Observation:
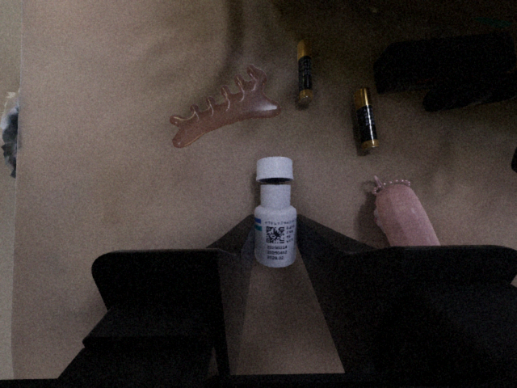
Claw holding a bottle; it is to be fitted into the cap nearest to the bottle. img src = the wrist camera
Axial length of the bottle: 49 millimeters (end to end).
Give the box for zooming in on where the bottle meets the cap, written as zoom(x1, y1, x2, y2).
zoom(220, 130, 360, 270)
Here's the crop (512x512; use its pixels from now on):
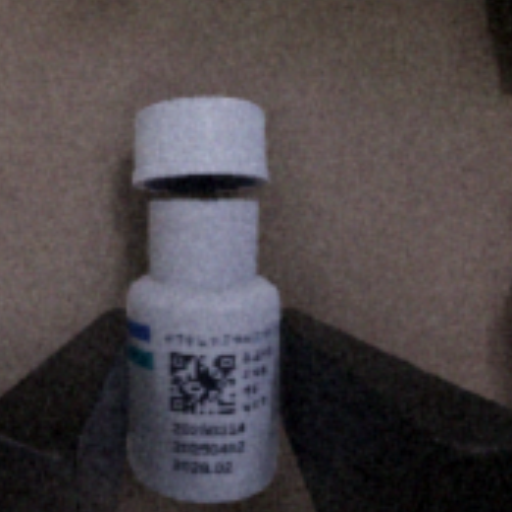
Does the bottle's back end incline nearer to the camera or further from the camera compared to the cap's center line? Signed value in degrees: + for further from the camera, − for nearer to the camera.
7.9
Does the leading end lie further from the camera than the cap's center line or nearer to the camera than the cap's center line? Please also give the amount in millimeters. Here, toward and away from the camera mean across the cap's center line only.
Hard to tell from this view: somewhere between 16.0 mm nearer and 1.0 mm further. A closer look or another angle would help.
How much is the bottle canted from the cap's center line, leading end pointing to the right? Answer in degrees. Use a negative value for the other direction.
1.3
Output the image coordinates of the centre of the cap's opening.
[200, 184]
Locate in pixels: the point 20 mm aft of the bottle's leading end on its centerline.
[202, 313]
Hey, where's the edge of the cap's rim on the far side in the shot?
[200, 191]
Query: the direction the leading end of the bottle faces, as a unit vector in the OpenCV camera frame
[-0.01, -1.00, -0.08]
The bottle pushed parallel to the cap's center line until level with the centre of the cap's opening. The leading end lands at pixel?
[202, 180]
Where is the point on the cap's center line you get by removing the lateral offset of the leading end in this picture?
[200, 203]
